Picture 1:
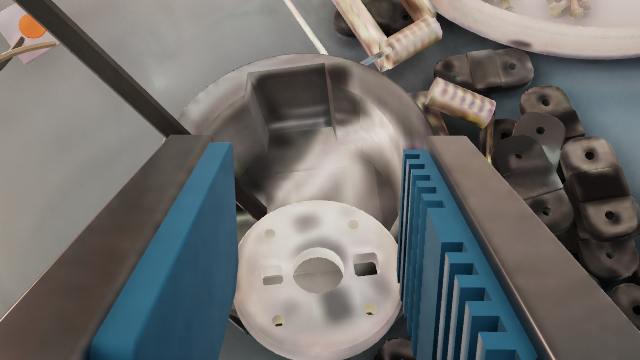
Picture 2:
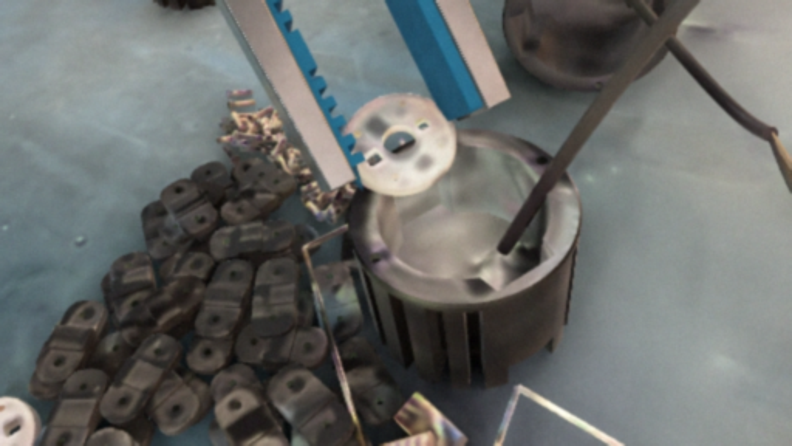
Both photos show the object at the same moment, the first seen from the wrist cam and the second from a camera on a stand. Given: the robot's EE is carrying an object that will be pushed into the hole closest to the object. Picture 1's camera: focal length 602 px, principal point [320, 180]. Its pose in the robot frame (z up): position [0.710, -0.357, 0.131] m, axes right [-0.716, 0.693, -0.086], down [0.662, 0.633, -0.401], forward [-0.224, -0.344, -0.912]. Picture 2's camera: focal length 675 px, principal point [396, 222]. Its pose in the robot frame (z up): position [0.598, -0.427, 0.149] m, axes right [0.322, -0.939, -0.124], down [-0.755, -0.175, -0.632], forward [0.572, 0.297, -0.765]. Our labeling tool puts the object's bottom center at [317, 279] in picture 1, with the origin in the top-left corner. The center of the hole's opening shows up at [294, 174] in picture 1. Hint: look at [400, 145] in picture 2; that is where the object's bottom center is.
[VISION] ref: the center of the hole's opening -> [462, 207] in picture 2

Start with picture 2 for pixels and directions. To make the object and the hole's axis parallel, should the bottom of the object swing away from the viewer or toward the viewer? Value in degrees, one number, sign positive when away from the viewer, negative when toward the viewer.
-15.0
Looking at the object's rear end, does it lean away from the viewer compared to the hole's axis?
no
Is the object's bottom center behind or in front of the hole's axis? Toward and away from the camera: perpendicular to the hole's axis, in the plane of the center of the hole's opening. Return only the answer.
behind
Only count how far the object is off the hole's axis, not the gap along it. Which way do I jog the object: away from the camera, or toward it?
toward
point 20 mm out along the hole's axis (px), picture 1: [276, 116]
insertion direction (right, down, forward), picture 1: [0.09, 0.40, 0.91]
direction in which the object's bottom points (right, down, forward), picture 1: [0.00, 0.62, 0.79]
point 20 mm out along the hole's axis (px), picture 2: [457, 140]
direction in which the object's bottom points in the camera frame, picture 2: [0.08, 0.42, 0.91]
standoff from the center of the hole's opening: 5.1 mm
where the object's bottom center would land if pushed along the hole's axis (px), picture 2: [402, 161]
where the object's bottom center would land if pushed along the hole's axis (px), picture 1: [320, 287]
